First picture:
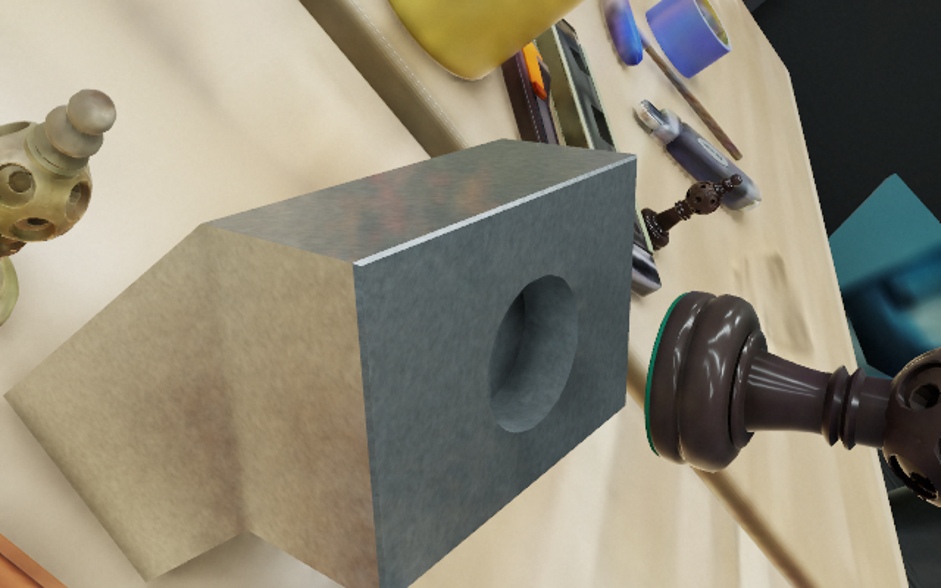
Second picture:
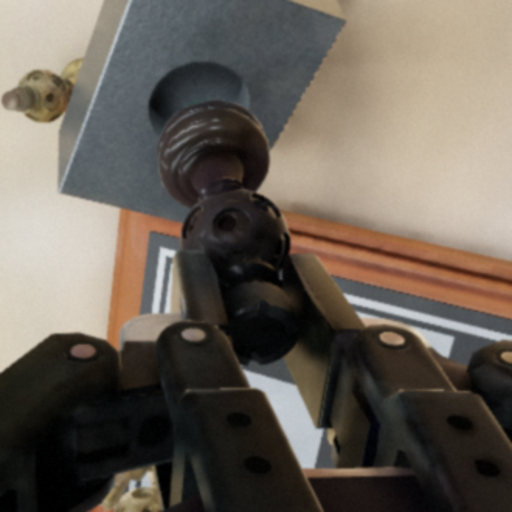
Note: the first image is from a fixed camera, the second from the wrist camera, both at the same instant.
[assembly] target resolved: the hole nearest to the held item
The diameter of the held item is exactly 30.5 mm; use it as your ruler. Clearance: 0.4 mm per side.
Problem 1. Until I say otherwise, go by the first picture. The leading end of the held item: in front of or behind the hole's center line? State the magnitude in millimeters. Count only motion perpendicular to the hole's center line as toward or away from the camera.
behind, 2.6 mm

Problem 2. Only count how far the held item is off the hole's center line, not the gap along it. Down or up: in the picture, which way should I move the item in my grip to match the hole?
down

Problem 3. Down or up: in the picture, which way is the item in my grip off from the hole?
up

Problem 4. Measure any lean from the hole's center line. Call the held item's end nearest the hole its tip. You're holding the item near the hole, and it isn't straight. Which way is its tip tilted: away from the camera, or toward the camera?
toward

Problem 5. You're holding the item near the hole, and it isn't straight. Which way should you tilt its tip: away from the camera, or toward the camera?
away

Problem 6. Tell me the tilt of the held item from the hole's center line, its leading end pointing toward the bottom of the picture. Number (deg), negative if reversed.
5

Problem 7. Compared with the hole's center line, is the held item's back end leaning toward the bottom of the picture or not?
no

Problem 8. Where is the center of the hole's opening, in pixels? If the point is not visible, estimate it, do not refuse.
(536, 354)

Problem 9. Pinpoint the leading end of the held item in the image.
(674, 374)

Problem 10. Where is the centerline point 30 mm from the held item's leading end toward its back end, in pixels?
(859, 408)

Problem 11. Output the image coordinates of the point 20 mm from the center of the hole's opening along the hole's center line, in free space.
(629, 382)

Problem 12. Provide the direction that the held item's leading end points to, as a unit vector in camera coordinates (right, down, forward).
[-0.84, -0.13, 0.53]

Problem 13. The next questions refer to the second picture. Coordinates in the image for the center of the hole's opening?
(198, 107)

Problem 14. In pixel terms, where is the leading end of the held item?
(209, 146)

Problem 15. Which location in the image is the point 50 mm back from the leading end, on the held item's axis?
(236, 255)

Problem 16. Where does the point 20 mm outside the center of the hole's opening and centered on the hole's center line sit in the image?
(207, 145)

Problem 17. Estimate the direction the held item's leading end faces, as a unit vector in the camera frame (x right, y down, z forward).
[-0.05, -0.64, 0.76]

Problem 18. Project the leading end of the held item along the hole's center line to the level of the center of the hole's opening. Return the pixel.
(198, 94)

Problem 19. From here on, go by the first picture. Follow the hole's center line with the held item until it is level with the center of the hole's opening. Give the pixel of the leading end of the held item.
(548, 338)
